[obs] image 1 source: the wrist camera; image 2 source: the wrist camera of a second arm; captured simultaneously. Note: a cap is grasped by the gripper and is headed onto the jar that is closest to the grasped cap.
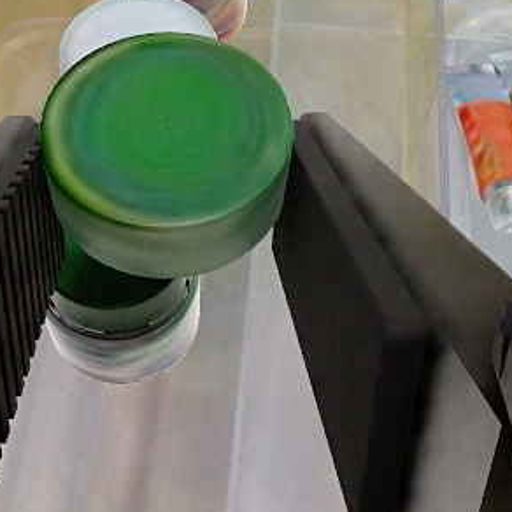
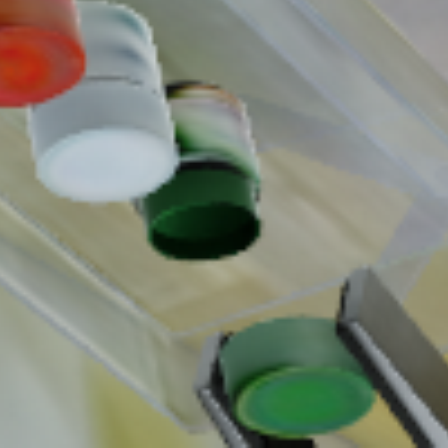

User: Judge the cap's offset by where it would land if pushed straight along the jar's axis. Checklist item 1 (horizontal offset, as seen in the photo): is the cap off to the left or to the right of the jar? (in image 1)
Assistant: Right
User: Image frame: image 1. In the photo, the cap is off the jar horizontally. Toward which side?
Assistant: The right side
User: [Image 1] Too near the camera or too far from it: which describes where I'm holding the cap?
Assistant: Too near the camera.
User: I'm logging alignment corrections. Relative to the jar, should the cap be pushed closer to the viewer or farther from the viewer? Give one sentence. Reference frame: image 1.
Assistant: It should be pushed farther from the viewer.
